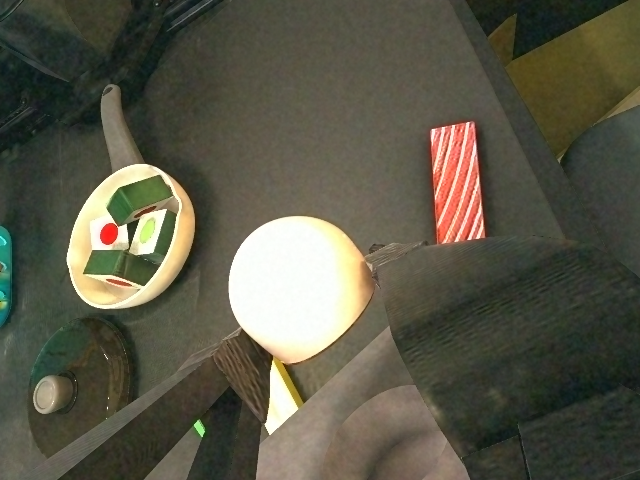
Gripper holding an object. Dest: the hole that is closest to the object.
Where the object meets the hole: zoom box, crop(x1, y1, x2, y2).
crop(140, 90, 530, 480)
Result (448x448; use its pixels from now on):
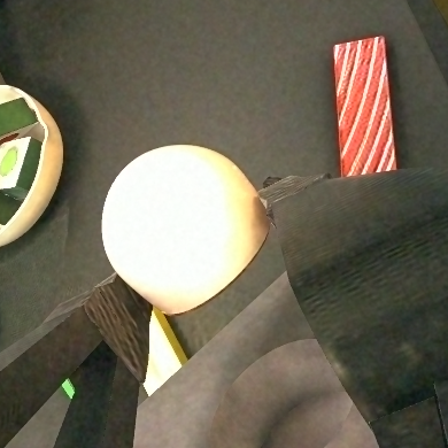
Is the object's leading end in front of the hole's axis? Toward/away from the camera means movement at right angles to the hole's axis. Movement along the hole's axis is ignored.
No
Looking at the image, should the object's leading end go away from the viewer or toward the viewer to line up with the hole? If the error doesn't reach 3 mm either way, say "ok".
Toward
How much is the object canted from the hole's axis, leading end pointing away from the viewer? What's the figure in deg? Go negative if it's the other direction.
4
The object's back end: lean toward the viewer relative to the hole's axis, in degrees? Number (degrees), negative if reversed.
4
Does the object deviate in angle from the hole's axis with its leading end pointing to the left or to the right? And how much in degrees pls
Right, 8 degrees
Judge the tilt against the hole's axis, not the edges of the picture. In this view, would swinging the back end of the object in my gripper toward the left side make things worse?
Yes
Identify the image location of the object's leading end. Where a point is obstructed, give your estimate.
(215, 258)
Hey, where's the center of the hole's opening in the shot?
(279, 399)
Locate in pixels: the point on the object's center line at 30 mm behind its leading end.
(134, 170)
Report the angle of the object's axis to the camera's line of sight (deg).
69 degrees
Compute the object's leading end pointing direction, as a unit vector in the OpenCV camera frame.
[0.64, 0.74, 0.21]
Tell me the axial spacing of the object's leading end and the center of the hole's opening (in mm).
36 mm
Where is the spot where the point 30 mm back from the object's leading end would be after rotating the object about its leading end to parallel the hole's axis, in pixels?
(147, 159)
